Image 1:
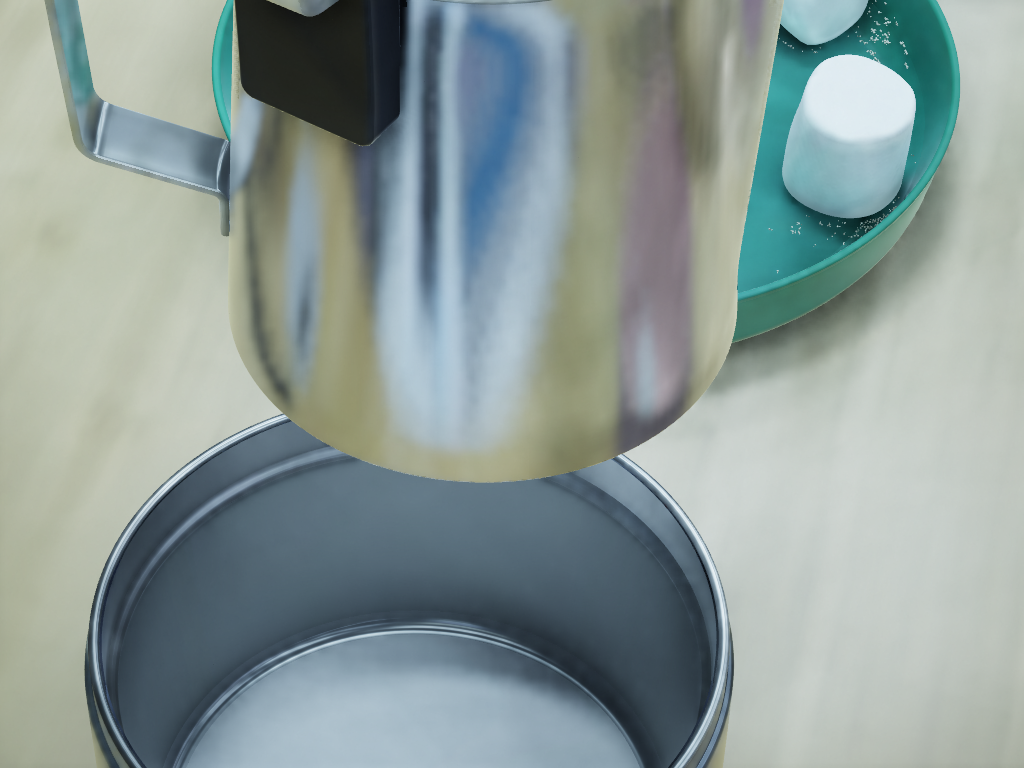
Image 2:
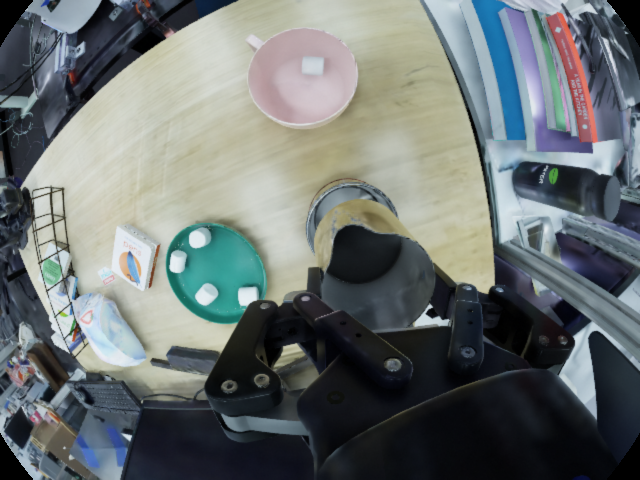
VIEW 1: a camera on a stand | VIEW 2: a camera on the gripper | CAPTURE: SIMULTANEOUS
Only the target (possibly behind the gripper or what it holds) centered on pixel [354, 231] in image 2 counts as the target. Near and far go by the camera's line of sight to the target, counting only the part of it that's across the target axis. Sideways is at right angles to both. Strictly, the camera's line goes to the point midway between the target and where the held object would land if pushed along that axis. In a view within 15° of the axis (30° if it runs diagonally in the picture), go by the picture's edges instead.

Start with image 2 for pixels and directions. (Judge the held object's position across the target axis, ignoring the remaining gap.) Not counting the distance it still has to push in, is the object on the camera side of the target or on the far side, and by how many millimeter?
On the camera side, 12 mm.

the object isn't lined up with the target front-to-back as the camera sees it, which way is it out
forward, toward the camera

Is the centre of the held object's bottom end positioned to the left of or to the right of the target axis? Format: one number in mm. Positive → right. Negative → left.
-1

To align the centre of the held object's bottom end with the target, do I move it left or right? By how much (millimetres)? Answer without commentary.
Right, 1 mm

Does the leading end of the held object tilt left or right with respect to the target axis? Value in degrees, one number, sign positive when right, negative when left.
0
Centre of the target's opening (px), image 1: (409, 621)
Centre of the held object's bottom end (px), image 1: (482, 297)
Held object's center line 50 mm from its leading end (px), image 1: (485, 48)
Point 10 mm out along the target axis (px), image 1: (409, 584)
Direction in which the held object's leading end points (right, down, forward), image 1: [-0.02, 0.70, 0.72]
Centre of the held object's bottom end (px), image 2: (359, 244)
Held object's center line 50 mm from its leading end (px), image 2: (369, 266)
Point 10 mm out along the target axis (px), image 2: (355, 233)
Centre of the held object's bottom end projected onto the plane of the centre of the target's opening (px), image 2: (349, 222)
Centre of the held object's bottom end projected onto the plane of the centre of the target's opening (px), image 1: (478, 625)
